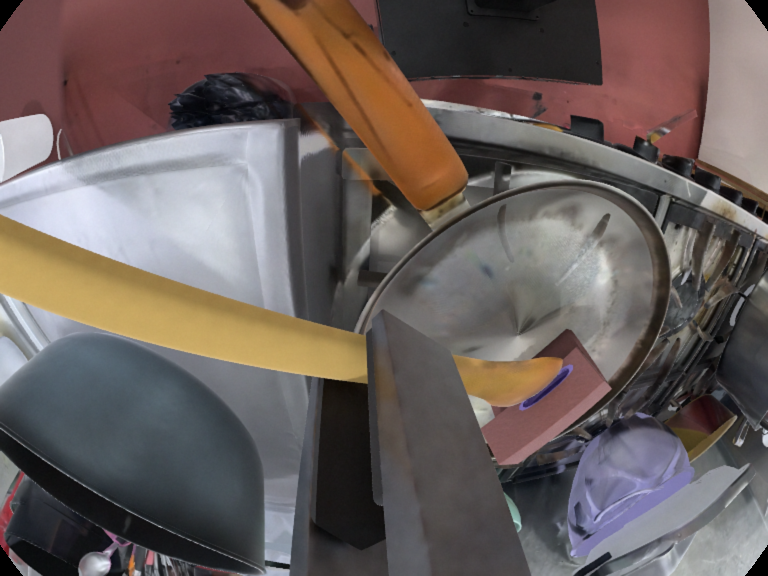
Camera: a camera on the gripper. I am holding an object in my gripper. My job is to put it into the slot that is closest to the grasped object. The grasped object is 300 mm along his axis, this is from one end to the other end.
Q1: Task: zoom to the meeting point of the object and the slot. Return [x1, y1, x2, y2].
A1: [400, 280, 610, 490]
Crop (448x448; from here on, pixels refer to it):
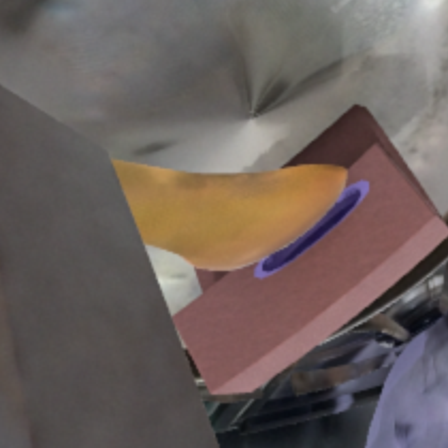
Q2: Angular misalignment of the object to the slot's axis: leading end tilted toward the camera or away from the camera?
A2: Away
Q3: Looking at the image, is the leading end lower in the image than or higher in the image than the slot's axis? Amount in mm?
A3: 1.8 mm higher
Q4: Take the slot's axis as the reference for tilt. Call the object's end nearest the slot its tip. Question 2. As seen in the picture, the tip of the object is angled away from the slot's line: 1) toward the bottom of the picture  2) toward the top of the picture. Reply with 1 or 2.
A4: 2
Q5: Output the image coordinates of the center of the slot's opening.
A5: (311, 230)
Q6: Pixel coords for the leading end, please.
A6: (310, 223)
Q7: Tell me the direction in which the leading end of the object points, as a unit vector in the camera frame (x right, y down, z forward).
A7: [0.69, 0.29, 0.67]
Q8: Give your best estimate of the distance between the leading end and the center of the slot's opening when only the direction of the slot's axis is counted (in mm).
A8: 3.2
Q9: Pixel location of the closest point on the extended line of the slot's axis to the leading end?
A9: (308, 229)
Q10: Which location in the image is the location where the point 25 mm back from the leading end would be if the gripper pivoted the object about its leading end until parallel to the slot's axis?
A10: (282, 209)
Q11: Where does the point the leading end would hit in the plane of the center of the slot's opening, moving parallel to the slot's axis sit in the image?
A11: (313, 225)
